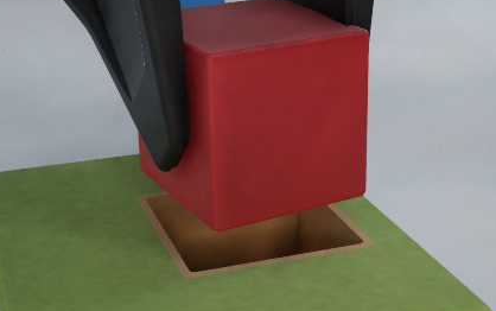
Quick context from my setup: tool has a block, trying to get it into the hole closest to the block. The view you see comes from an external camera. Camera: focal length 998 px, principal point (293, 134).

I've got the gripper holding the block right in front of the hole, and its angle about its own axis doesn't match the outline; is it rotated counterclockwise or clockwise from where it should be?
It's rotated 10° counterclockwise from where it should be.
